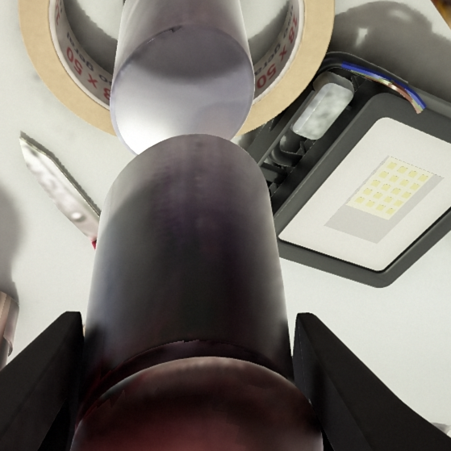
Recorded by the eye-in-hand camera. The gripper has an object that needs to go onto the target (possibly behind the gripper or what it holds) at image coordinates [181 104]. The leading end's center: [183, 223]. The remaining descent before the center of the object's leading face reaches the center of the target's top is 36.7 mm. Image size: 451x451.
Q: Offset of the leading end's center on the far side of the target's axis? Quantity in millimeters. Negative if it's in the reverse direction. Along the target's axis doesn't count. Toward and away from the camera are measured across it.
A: +8.5
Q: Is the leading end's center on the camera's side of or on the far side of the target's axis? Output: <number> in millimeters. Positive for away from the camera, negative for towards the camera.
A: +8.5
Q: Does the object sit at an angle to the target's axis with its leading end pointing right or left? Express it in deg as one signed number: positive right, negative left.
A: +1
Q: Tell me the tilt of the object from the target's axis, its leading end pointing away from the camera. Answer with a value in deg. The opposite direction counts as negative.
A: +13
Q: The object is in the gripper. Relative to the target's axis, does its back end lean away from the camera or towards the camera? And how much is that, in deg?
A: towards, 13°
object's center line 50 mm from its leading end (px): [184, 393]
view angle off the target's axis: 36°
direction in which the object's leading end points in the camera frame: [-0.01, -0.45, 0.89]
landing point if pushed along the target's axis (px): [181, 128]
